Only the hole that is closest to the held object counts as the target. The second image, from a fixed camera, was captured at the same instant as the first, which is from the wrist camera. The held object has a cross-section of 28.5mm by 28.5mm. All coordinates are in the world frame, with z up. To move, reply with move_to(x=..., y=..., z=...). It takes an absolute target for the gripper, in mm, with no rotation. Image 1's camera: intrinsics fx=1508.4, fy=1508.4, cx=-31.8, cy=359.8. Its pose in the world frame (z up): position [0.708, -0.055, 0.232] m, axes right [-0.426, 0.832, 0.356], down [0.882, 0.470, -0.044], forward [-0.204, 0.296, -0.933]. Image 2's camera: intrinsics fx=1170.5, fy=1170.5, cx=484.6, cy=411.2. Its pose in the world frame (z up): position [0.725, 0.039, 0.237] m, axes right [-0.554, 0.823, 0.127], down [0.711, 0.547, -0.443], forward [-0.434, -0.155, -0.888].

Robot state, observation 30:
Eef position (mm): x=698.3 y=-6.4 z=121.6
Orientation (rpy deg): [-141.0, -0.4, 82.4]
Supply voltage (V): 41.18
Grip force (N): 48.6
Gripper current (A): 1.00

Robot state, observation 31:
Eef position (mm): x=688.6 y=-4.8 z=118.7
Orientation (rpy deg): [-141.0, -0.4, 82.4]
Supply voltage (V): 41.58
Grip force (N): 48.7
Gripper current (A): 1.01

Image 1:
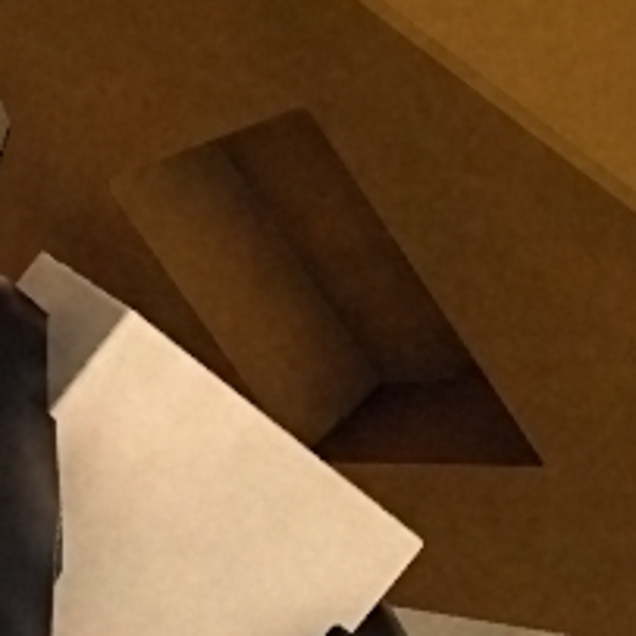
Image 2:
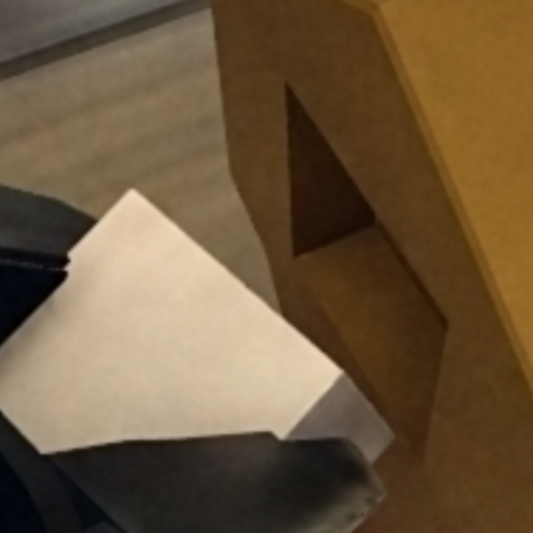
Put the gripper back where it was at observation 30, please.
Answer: move_to(x=698.3, y=-6.4, z=121.6)
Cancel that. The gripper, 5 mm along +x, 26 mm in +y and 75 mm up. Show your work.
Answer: Now at x=688.6 y=-4.8 z=118.7
Move by x=5.0 y=26.0 z=75.0
x: 688.6 + 5.0 = 693.6
y: -4.8 + 26.0 = 21.2
z: 118.7 + 75.0 = 193.7
Final answer: move_to(x=693.6, y=21.2, z=193.7)
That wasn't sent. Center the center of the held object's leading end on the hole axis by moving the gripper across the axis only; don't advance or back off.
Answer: move_to(x=688.6, y=-4.7, z=118.8)
